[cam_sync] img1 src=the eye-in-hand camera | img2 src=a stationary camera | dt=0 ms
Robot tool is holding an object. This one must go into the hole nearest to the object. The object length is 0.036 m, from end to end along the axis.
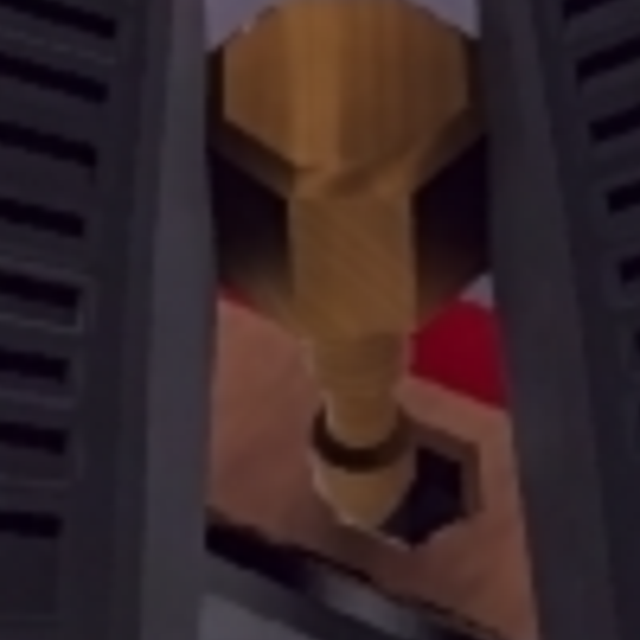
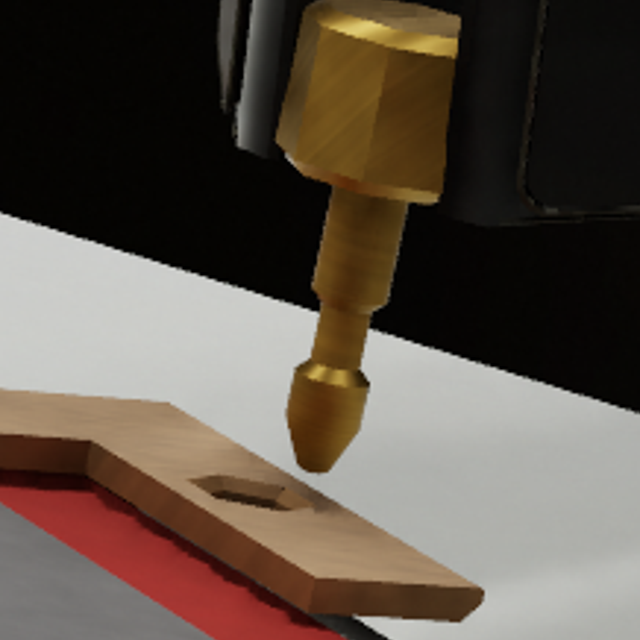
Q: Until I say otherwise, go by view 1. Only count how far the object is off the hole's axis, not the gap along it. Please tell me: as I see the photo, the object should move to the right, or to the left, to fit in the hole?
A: To the right

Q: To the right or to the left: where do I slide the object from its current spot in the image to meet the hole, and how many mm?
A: To the right, 2.6 mm

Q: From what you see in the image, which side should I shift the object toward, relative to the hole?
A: The right

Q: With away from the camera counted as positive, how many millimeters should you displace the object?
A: 4.1 mm
